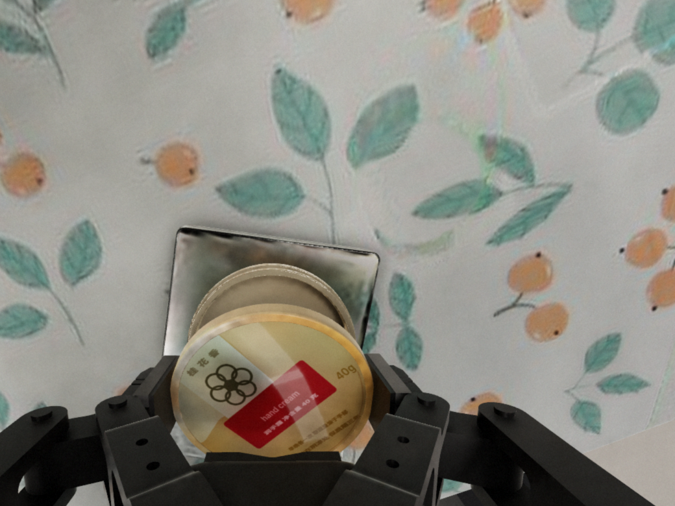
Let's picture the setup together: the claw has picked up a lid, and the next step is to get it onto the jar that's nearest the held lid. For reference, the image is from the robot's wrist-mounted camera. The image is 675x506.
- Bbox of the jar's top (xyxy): [186, 269, 357, 433]
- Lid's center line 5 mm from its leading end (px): [272, 398]
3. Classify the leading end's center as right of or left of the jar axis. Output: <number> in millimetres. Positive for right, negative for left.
-0.6
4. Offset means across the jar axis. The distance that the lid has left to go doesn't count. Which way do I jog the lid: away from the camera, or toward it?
toward
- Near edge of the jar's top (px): [269, 268]
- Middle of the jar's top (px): [272, 354]
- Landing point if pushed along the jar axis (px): [271, 374]
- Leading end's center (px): [271, 389]
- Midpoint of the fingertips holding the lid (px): [271, 374]
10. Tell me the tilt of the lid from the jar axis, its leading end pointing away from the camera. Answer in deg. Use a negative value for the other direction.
-15
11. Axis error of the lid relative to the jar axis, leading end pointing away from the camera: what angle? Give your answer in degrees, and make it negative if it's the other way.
-15
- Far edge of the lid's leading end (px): [274, 459]
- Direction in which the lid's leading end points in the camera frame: [0.00, -0.41, 0.91]
